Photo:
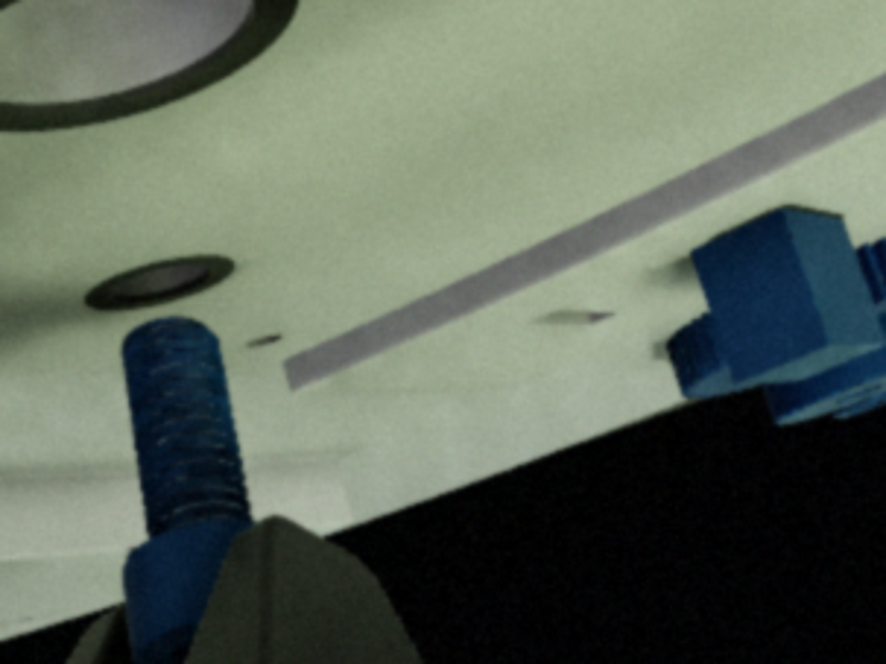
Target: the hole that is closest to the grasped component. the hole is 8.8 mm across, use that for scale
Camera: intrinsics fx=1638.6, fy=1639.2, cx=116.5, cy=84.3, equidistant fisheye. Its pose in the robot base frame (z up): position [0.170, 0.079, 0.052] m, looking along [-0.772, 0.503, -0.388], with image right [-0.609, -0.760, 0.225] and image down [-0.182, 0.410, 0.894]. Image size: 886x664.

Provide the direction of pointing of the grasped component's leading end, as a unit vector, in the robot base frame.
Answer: [-0.35, 0.16, -0.92]
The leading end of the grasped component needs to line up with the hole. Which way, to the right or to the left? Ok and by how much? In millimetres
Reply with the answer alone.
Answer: right, 0.4 mm
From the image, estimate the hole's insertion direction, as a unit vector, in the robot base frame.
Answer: [0.00, 0.00, -1.00]
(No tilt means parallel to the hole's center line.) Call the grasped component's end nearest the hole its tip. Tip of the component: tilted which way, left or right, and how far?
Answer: 4° to the right
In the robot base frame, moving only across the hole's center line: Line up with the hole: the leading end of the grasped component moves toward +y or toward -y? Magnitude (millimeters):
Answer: -y, 0.5 mm
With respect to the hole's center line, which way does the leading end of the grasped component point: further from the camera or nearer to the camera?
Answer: further
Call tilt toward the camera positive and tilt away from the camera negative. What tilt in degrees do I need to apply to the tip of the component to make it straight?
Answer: +22°
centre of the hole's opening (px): (159, 284)
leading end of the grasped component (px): (170, 345)
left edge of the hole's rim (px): (107, 297)
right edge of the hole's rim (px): (212, 271)
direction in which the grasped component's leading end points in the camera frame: [-0.11, -0.70, 0.71]
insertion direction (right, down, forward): [-0.22, -0.89, 0.39]
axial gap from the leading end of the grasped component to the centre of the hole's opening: 5.2 mm
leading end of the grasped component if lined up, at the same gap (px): (174, 343)
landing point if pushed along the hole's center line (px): (155, 286)
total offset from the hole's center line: 0.5 mm
